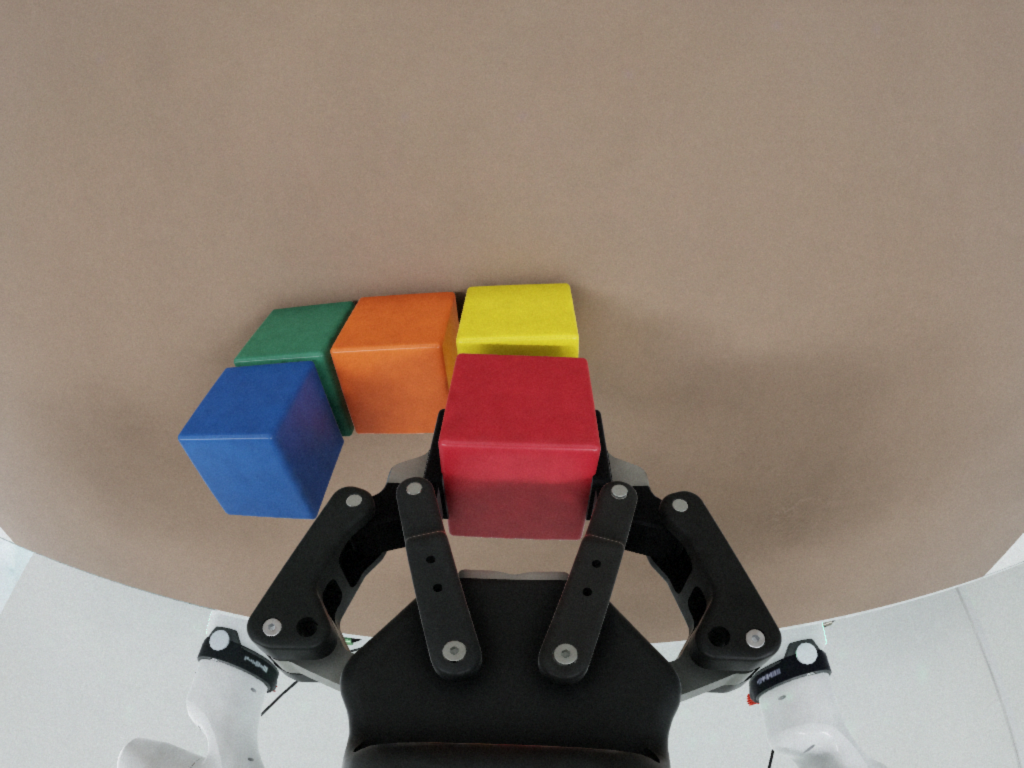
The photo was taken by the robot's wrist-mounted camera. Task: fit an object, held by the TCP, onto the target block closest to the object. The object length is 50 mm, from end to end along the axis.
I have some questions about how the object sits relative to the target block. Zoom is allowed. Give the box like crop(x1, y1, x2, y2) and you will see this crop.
crop(390, 300, 630, 540)
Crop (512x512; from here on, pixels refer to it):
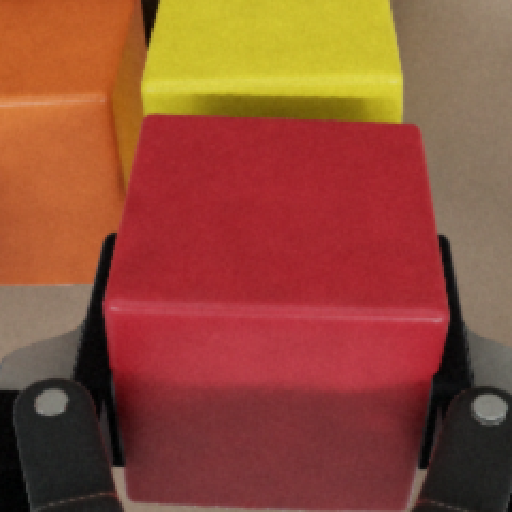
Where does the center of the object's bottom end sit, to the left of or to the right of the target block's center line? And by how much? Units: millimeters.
Right, 0.3 mm
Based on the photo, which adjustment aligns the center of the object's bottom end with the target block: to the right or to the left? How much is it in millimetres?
Left, 0.3 mm
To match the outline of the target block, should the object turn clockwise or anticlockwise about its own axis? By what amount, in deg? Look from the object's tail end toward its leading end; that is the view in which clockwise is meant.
Anticlockwise, 4°
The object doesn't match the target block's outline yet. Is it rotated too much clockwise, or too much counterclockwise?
It's rotated too much clockwise.
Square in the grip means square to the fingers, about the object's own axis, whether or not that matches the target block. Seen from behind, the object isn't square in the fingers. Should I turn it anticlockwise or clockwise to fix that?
anticlockwise
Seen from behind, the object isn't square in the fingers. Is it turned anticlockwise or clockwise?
clockwise
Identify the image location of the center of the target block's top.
[276, 186]
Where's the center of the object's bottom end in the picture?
[277, 221]
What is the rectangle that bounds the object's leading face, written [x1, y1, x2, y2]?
[142, 108, 421, 318]
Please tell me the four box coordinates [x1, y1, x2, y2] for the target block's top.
[138, 76, 403, 279]
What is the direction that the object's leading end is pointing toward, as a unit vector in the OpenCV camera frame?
[0.03, -0.60, 0.80]
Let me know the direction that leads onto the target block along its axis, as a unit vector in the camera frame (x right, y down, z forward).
[0.02, -0.61, 0.80]
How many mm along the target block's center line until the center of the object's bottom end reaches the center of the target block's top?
11.6 mm
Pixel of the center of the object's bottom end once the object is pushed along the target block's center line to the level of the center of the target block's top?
[278, 184]
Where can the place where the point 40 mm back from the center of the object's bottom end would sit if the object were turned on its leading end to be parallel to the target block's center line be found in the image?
[275, 378]
